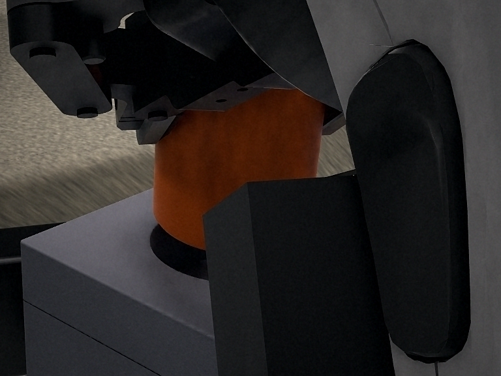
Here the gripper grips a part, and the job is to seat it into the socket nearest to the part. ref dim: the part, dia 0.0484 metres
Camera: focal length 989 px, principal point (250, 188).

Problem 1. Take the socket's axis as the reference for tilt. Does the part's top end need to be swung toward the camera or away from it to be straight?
The top end needs to be swung away from the camera.
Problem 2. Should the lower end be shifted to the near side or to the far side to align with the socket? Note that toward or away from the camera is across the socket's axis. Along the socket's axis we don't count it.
near side
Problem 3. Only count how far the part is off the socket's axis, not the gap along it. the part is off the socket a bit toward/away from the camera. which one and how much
away, 8.1 mm
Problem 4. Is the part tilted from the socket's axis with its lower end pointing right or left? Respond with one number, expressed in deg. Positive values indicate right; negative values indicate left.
-2
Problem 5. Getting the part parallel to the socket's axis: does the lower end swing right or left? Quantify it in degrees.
2° right
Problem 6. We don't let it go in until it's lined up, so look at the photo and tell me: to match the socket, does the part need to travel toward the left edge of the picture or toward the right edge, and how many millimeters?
Toward the right edge, 2.1 mm
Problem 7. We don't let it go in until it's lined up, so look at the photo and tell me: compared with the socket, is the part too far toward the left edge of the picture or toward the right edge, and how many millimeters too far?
Toward the left edge, 2.1 mm
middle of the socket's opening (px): (237, 240)
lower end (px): (232, 211)
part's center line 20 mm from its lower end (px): (236, 153)
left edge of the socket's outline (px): (150, 236)
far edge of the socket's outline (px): (239, 204)
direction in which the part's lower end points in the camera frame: [-0.08, 0.87, 0.49]
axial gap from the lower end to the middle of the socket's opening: 5.7 mm
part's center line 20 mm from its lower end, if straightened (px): (234, 150)
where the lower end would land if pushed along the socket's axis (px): (231, 228)
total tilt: 6°
